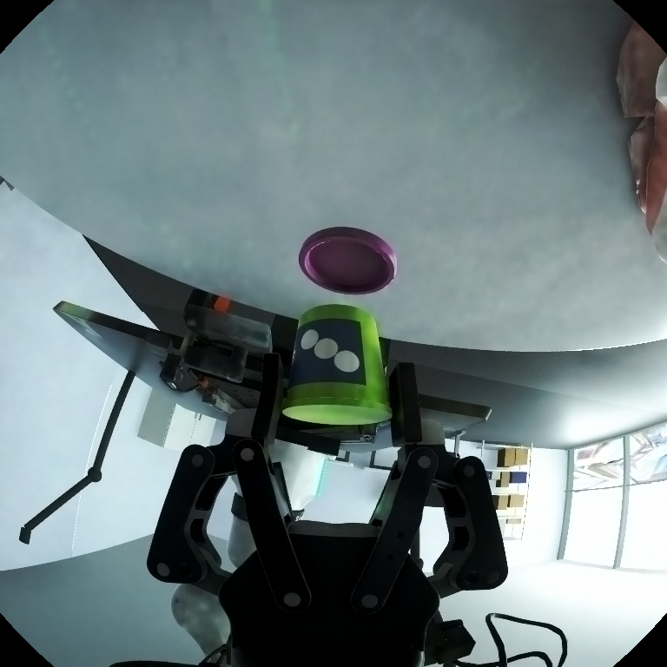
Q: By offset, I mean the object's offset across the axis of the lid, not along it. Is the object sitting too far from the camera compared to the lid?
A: Yes

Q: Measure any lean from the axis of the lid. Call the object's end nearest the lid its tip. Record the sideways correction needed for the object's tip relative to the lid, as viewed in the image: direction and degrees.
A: Right, 8°

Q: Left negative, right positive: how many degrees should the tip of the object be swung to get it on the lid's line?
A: 8°

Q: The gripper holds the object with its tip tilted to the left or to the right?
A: The tip is tilted to the left.
